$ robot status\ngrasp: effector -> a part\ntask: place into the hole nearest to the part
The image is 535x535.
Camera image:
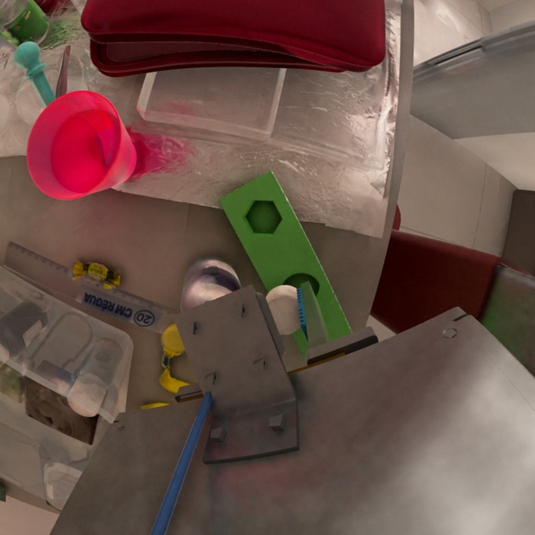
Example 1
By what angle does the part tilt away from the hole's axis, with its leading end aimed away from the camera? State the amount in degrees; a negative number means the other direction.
2

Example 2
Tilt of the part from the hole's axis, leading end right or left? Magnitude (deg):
Right, 1 deg

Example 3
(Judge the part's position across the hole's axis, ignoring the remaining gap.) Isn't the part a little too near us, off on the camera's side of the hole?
No

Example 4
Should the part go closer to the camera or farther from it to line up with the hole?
Closer
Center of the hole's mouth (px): (300, 292)
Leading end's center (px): (284, 303)
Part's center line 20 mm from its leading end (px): (282, 314)
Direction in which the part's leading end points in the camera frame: [0.12, -0.20, 0.97]
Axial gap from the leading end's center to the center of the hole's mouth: 23.2 mm
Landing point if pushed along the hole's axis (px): (286, 292)
